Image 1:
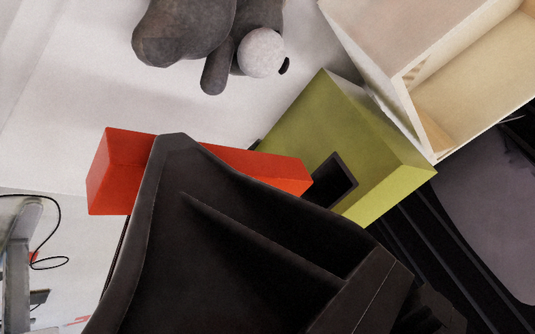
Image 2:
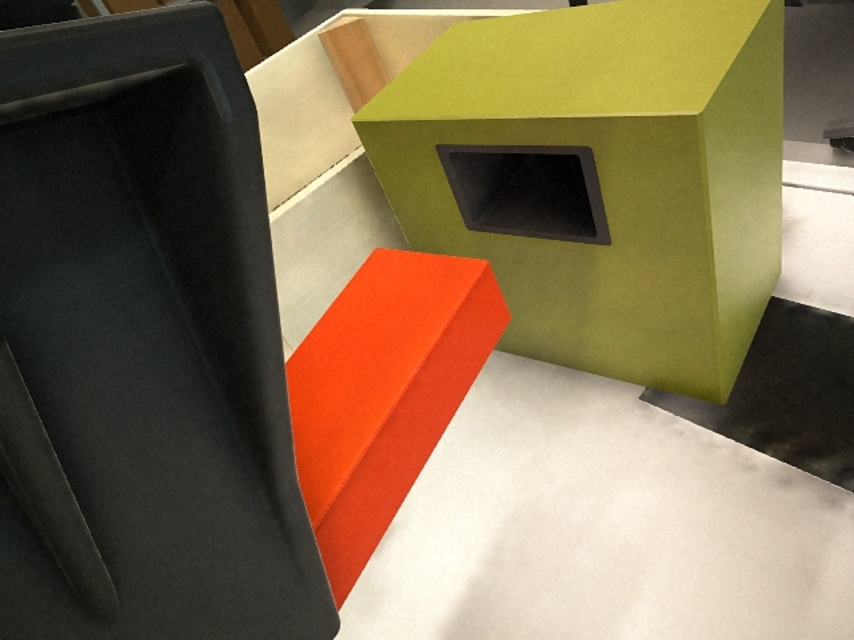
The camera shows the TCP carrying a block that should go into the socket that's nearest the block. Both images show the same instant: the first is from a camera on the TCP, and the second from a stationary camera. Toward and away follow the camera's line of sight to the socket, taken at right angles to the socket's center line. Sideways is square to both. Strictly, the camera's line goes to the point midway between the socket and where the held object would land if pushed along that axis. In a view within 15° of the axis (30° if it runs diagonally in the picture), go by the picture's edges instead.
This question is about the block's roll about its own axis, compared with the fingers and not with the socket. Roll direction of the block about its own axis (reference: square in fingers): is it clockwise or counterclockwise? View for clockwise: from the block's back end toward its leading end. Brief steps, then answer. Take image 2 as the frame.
Across its leading end, its midline runs from (390, 273) to (502, 289)
Square in the fingers, that would run from (394, 279) to (499, 282)
So it's rolled about 7° clockwise
Answer: clockwise

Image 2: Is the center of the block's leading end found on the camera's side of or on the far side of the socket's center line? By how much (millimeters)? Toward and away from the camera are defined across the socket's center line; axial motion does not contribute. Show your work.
Image 2: leading end at (442, 280), socket at (520, 193)
Image 1: leading end at (291, 187), socket at (323, 188)
Let g be the gap along the axis, d the offset away from image 2's camera, and s the offset to the right in image 2
s ≈ -1.6 mm
In image 2 it looks 22.6 mm out along the axis: 0.74 g + 0.67 d = 22.6
In image 1 it looks 0.4 mm across the axis (down is positive): -1.0 d - 0.06 s = 0.4
Solving: g = 30.8 mm, d = -0.3 mm
Answer: 0.3 mm to the camera's side

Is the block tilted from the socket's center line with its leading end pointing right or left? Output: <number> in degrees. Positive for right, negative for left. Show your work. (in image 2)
Leading end at (442, 280)
30 mm back along its center line: (361, 399)
If it were straight, that would be at (353, 393)
The difference has a component of 9.9 px right
At about 5.63 px/mm, that's 9.9 / 5.63 = 1.8 mm
Its back end leans asin(1.8 / 30) = 3° that way, so its leading end points left
Answer: -3

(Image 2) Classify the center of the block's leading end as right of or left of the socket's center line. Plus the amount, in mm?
1.6 mm left
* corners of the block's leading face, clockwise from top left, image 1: (300, 157), (314, 182), (281, 215), (270, 191)
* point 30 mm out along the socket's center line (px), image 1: (289, 186)
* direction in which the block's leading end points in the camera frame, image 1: [0.75, 0.09, 0.65]
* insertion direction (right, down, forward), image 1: [0.71, 0.09, 0.70]
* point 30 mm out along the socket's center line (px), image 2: (450, 283)
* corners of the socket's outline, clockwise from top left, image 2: (447, 151), (579, 154), (597, 238), (474, 225)
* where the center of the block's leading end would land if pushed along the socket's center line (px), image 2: (515, 188)
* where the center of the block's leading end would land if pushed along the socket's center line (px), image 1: (326, 189)
